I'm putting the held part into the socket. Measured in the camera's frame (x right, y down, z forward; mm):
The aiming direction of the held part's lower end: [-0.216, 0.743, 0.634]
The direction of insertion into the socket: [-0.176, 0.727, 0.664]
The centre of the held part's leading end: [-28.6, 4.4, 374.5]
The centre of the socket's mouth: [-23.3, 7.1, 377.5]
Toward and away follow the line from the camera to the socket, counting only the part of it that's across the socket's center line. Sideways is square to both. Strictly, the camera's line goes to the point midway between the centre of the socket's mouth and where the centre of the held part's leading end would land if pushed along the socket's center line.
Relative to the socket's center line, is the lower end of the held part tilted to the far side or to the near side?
near side
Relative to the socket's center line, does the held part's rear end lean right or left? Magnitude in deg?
2.2° right
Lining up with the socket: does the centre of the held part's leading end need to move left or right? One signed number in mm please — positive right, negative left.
5.9
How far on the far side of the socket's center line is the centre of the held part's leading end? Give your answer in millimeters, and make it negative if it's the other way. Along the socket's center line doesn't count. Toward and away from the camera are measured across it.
-0.8
